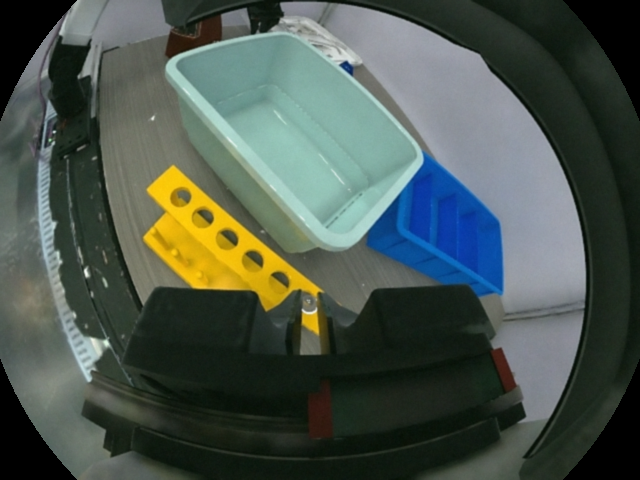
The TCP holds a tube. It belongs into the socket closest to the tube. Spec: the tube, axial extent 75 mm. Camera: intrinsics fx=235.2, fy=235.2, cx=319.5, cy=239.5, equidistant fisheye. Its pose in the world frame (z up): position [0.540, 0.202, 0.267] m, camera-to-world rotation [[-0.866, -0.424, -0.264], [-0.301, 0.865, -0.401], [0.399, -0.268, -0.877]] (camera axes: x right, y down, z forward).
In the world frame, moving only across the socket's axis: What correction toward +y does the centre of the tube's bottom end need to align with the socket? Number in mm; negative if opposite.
0
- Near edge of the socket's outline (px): (295, 302)
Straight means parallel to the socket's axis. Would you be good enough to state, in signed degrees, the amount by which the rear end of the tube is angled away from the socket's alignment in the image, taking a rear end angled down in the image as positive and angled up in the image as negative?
+2°
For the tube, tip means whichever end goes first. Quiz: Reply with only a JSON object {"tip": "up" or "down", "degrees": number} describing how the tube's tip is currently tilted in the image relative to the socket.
{"tip": "up", "degrees": 2}
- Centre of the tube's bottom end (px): (308, 301)
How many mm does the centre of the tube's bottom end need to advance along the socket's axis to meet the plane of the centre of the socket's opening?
Unclear from this far: roughly 0 to 23 mm. A closer look would settle it.
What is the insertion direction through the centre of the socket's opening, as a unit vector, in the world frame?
[0.00, 0.00, -1.00]
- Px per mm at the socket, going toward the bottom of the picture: 1.0
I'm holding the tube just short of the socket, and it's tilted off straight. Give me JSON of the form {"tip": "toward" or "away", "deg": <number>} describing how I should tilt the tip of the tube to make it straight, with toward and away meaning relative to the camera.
{"tip": "toward", "deg": 21}
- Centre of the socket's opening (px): (306, 301)
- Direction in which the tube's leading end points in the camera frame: [-0.05, 0.23, 0.97]
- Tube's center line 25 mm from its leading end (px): (308, 301)
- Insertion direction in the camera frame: [-0.40, 0.27, 0.88]
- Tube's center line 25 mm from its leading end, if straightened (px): (318, 300)
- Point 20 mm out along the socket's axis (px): (314, 301)
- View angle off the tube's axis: 2°
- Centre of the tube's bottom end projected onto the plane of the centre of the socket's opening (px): (306, 301)
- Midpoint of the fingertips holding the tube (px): (309, 288)
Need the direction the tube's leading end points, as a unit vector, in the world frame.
[-0.31, -0.17, -0.94]
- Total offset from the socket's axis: 0 mm
